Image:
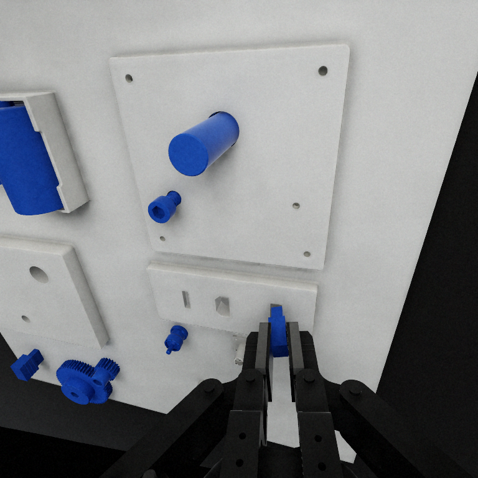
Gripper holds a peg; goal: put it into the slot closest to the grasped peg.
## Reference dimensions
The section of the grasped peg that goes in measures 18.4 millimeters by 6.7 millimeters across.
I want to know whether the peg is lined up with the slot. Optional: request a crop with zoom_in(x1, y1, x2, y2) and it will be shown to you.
zoom_in(230, 280, 330, 380)
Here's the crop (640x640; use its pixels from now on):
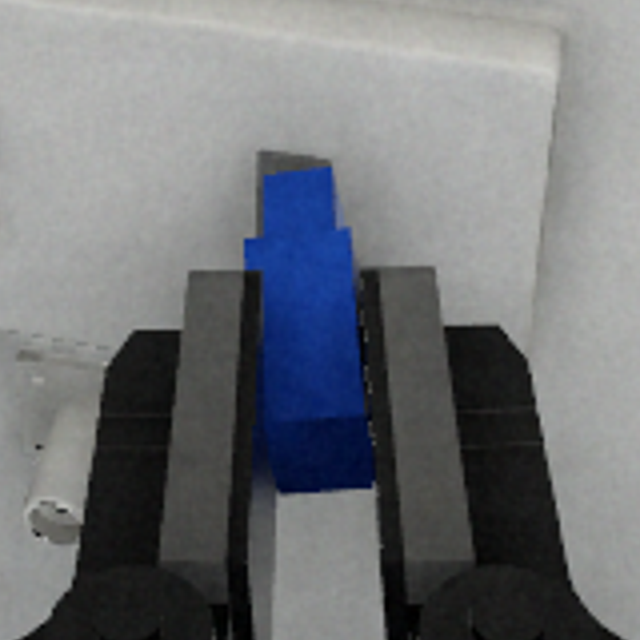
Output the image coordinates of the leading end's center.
[314, 238]
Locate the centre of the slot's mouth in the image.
[292, 224]
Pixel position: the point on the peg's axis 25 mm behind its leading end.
[320, 449]
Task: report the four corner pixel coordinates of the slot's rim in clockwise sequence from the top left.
[256, 149], [331, 160], [326, 296], [255, 284]
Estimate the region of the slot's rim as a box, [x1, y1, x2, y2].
[255, 149, 331, 296]
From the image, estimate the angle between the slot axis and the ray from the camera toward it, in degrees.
46 deg
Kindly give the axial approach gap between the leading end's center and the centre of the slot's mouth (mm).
7.2 mm
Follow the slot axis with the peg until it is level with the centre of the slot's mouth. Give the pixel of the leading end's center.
[324, 187]
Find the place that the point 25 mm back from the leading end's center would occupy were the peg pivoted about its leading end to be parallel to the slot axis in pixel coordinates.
[270, 443]
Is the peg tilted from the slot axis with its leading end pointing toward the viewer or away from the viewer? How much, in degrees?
Away, 1 deg
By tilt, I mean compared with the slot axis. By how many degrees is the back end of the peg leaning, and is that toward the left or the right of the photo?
10°, toward the right.
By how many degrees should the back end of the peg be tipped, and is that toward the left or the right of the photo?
10°, toward the left.
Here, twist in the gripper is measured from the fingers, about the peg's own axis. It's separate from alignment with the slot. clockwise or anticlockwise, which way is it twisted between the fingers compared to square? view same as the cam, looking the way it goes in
anticlockwise
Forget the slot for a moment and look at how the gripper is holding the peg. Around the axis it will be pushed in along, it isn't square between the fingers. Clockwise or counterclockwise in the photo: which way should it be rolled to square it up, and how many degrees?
clockwise, 7 degrees
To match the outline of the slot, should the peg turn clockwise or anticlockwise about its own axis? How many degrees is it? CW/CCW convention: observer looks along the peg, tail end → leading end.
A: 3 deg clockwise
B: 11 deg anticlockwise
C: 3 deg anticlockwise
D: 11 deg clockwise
D
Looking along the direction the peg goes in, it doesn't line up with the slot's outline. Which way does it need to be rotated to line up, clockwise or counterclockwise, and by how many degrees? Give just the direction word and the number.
clockwise 11
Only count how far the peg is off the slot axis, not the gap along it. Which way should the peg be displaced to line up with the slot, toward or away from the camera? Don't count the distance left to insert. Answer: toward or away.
away
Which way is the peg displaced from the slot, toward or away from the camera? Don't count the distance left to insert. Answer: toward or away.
toward
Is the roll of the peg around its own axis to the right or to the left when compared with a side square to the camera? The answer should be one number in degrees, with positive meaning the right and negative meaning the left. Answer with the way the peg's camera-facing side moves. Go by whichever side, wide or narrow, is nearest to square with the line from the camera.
-8
